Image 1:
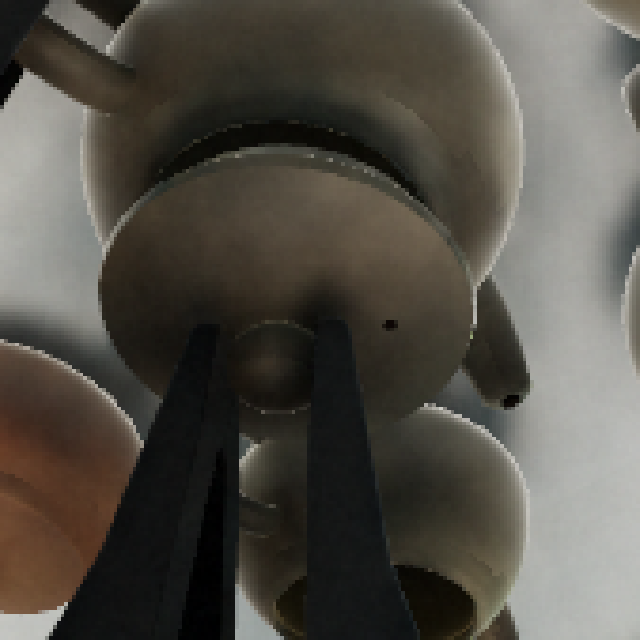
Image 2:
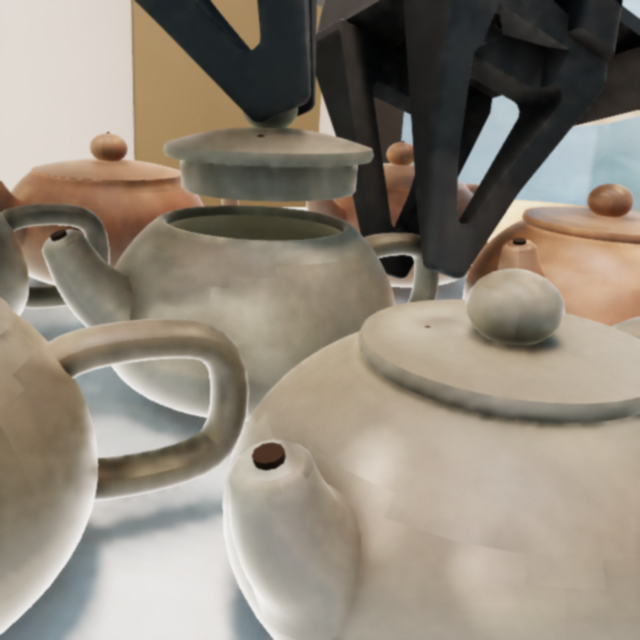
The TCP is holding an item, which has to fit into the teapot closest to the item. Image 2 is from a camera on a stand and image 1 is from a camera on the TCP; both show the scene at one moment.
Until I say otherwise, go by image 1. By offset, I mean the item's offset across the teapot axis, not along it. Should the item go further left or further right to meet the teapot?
left

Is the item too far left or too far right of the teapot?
right

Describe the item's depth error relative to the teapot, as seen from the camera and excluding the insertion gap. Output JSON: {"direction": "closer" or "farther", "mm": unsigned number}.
{"direction": "closer", "mm": 4}

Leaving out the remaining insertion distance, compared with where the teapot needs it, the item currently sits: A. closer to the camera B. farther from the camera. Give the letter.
A
